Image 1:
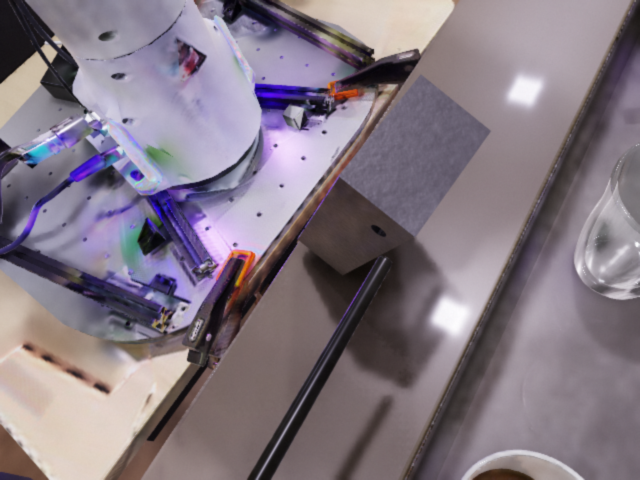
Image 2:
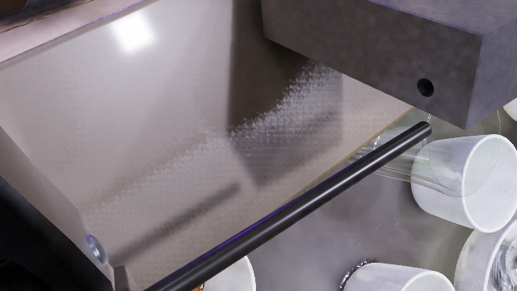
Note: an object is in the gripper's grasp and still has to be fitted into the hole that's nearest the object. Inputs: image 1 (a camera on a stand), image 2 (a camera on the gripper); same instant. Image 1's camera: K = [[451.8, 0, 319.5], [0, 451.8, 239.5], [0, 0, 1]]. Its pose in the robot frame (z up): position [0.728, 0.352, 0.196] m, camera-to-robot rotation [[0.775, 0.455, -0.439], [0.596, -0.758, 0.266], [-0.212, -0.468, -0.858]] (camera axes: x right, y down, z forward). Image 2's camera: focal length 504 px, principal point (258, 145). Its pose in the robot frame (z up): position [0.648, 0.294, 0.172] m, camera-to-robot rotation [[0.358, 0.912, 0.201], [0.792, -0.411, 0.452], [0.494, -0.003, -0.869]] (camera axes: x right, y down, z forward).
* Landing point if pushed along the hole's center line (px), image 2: (446, 115)
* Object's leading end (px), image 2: (427, 127)
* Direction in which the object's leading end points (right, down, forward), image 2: [0.82, -0.46, 0.32]
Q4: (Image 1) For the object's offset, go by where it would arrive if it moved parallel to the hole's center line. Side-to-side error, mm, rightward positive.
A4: 7 mm
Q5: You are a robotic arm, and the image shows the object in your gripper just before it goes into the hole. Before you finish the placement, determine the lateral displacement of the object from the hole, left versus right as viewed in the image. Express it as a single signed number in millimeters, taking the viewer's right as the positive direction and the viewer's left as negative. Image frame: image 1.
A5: +7 mm
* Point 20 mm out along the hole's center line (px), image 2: (377, 114)
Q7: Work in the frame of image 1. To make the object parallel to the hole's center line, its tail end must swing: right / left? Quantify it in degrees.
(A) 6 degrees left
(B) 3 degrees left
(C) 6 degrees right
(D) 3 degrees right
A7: A
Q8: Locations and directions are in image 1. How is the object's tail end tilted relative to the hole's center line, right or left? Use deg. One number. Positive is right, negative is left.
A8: 6
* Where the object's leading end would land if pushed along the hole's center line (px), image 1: (401, 237)
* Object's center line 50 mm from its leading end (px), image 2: (278, 220)
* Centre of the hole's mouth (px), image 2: (425, 87)
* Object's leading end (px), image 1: (386, 258)
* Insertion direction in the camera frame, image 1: [0.60, -0.76, 0.27]
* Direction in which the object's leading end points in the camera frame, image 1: [0.52, -0.84, 0.18]
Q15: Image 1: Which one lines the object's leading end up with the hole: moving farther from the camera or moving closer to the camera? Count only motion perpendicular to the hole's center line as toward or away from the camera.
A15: Farther
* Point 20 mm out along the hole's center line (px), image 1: (341, 280)
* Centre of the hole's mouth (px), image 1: (378, 230)
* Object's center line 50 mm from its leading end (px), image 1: (297, 412)
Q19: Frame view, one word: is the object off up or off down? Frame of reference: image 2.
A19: down
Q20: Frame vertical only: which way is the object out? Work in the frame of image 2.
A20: Toward the bottom
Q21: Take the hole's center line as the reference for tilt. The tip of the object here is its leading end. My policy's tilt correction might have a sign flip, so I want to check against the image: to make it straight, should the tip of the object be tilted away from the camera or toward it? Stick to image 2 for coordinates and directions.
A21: The tip should be tilted away from the camera.
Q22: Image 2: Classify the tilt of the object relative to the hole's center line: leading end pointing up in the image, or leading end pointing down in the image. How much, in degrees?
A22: Up, 1 degree
